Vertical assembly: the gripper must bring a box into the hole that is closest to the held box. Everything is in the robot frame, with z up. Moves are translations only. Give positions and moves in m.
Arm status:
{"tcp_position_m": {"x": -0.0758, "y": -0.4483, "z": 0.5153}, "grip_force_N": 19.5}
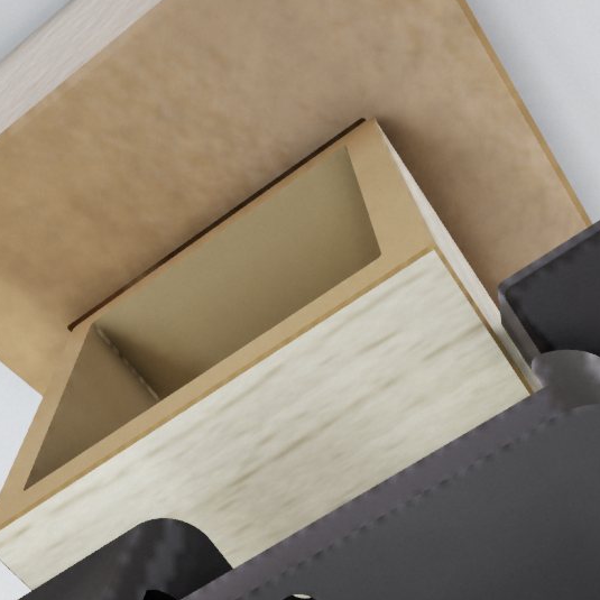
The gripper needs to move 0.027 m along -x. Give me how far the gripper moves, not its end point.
{"x": -0.0270, "y": 0.0000, "z": 0.0000}
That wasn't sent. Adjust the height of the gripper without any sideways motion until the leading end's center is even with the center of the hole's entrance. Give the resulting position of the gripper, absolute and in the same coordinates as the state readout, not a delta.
{"x": -0.0758, "y": -0.4483, "z": 0.5023}
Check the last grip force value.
19.5 N
